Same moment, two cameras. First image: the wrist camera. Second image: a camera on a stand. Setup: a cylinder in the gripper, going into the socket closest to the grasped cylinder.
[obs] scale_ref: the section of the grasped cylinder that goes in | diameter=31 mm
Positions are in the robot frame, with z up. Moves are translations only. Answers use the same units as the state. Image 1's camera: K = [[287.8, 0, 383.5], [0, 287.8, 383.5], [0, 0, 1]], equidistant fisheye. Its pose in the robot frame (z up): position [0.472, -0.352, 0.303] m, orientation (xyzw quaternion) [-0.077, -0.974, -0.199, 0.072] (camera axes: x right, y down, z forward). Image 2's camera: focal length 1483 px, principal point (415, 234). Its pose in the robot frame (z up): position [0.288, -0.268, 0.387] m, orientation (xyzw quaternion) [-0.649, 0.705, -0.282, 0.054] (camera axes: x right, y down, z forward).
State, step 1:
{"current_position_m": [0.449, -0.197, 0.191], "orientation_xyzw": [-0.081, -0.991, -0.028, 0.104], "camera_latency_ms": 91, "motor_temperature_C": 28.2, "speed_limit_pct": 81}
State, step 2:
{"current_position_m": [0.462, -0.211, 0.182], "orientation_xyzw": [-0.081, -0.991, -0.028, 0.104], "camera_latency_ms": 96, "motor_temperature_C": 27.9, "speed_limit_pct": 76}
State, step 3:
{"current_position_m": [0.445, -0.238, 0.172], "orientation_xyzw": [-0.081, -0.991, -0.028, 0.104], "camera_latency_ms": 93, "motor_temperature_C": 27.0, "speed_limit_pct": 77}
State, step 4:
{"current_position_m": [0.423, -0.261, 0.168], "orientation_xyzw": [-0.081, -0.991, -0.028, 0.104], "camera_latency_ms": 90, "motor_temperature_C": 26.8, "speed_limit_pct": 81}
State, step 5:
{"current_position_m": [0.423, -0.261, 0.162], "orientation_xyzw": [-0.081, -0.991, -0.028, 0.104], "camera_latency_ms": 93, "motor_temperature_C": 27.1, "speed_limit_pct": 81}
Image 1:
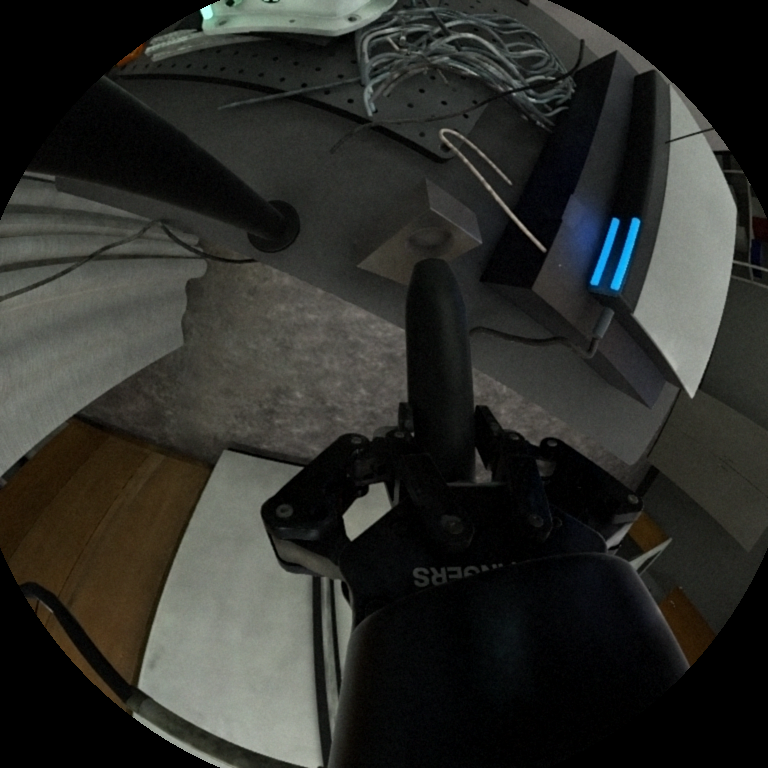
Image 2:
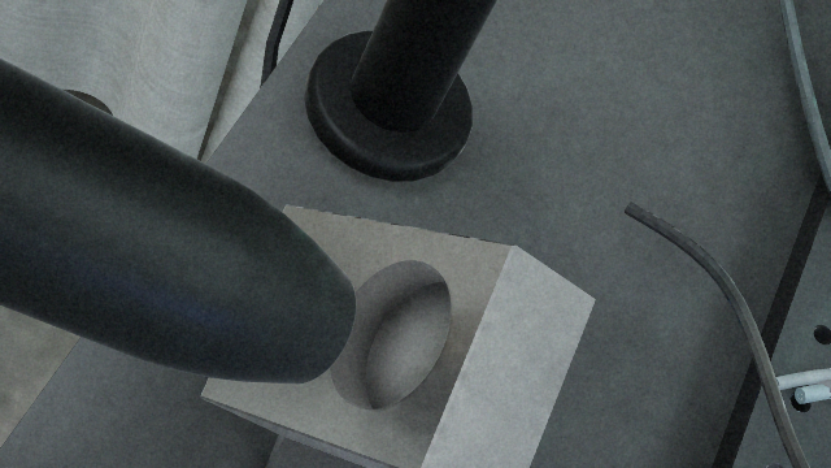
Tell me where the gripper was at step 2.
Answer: [0.462, -0.211, 0.182]
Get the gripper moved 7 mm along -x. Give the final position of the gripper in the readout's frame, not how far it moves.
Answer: [0.416, -0.261, 0.162]
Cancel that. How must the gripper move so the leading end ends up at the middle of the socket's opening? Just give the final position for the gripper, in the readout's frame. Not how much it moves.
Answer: [0.422, -0.276, 0.161]
